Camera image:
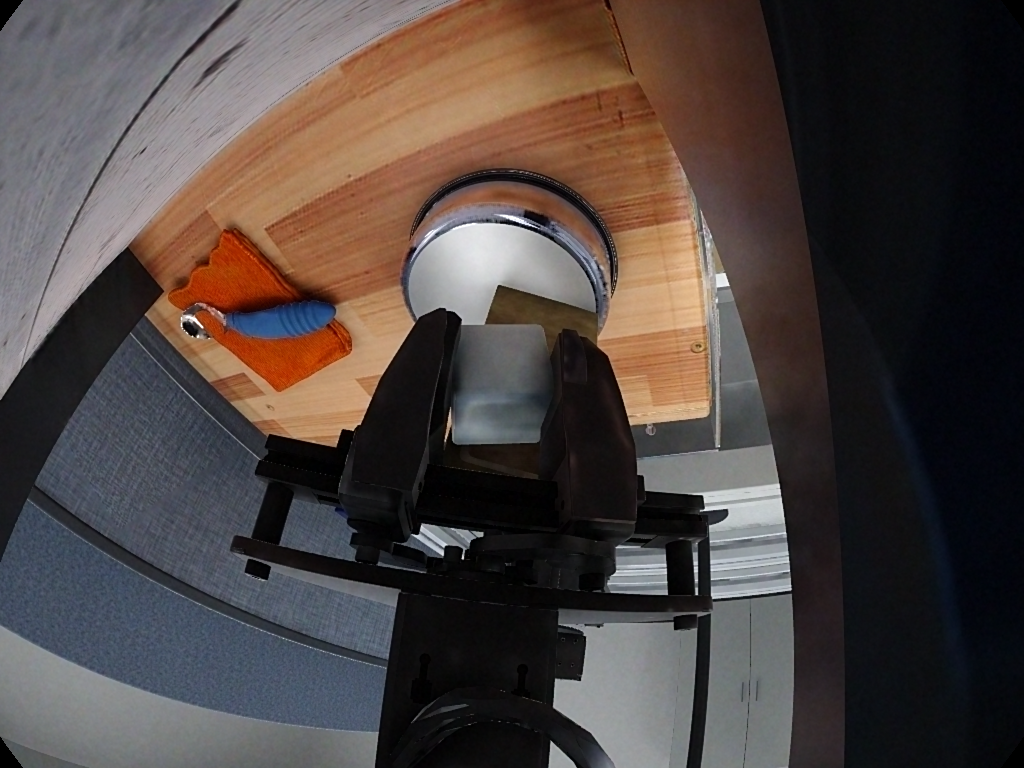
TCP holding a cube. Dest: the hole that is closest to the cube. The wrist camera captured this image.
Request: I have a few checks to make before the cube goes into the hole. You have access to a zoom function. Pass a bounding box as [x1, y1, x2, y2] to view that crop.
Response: [320, 260, 610, 550]
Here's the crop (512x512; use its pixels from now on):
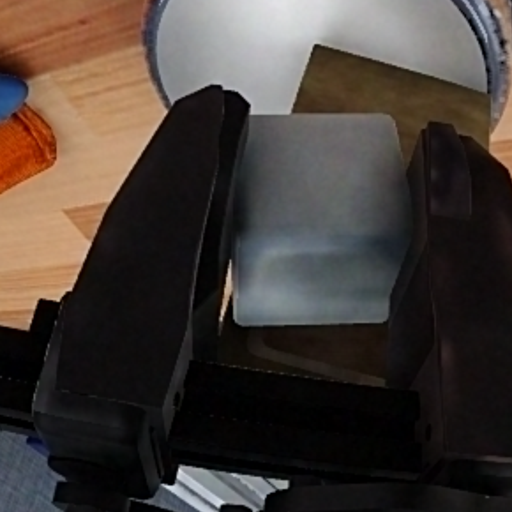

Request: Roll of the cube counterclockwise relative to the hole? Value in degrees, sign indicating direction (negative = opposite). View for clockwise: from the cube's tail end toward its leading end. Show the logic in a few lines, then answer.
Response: Across its leading end, its midline runs from (230,267) to (378,264)
Matched to the hole, that would run from (232,249) to (378,282)
So it's rolled about 17° counterclockwise
Final answer: 17

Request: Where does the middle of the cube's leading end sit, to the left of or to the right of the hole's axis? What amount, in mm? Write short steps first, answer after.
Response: Leading end at (305,266), hole at (358,299)
Gap along the axis ≈ 2.2 mm
Pushed straight in, it lands at (302,273)
Its miss has a component of 61.3 px left
Scale that way ≈ 5.96 px/mm
Offset = 61.3 / 5.96 = 10.3 mm
Final answer: 10.3 mm left

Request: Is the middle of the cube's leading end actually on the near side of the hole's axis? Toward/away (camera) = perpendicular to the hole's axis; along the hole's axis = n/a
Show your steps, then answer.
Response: Leading end at (305,266), hole at (358,299)
Gap along the axis ≈ 2.2 mm
Pushed straight in, it lands at (302,273)
Its miss has a component of 4.1 px to the far side
Scale that way ≈ 4.92 px/mm
Offset = 4.1 / 4.92 = 0.8 mm
Final answer: No

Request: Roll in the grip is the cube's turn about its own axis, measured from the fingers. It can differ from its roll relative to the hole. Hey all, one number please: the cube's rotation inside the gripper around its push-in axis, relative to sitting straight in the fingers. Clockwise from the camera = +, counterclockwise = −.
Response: -11°

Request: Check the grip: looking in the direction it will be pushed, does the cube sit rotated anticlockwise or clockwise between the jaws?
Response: It sits rotated anticlockwise between the jaws.

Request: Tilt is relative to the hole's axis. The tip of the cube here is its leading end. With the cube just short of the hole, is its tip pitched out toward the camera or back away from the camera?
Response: Back away from the camera

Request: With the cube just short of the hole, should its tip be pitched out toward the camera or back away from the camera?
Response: Out toward the camera

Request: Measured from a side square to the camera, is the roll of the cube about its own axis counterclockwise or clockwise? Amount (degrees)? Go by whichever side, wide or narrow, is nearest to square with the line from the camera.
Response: 13° counterclockwise
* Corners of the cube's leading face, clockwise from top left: (228,210), (368,209), (388,325), (232,330)
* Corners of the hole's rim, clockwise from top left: (294,216), (444,259), (428,390), (258,344)
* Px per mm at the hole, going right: 6.0
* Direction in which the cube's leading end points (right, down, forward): [-0.13, 0.60, 0.79]
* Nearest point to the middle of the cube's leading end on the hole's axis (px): (361,292)
